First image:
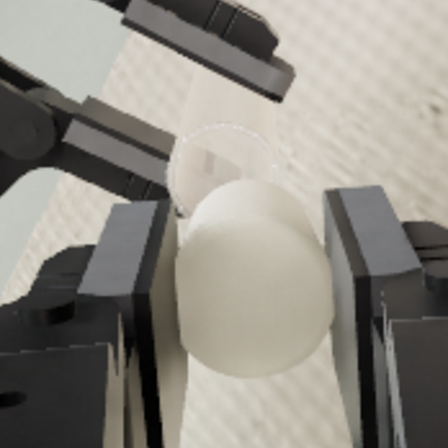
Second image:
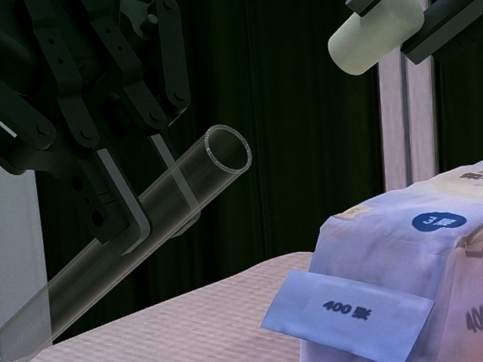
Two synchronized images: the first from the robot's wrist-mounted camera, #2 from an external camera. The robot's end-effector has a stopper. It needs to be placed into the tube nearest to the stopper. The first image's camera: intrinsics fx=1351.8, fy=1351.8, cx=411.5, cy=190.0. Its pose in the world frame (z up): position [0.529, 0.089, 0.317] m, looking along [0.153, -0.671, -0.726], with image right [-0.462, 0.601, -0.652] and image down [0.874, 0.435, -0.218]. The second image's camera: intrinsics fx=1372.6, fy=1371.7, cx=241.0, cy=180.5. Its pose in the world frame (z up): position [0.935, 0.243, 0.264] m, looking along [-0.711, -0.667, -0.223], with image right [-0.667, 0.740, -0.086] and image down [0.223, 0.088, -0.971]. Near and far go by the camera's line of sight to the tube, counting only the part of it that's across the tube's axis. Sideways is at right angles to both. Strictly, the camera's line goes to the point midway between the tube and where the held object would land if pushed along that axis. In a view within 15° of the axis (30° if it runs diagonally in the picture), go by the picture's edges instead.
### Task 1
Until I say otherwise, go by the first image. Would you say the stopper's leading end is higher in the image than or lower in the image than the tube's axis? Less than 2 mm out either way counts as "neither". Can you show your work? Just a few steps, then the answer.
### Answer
Leading end at (250, 236), tube at (224, 178)
Gap along the axis ≈ 61.2 mm
Pushed straight in, it lands at (251, 146)
Its miss has a component of 31.0 px toward the top of the picture
Scale that way ≈ 5.49 px/mm
Offset = 31.0 / 5.49 = 5.6 mm
=> Higher
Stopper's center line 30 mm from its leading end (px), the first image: (252, 300)
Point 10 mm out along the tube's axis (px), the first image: (223, 191)
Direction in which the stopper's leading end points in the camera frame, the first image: [-0.12, -0.21, 0.97]
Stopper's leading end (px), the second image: (345, 56)
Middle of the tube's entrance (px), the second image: (229, 148)
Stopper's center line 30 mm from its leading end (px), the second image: (403, 4)
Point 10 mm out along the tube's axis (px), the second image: (244, 134)
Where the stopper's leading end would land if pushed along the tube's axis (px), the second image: (244, 148)
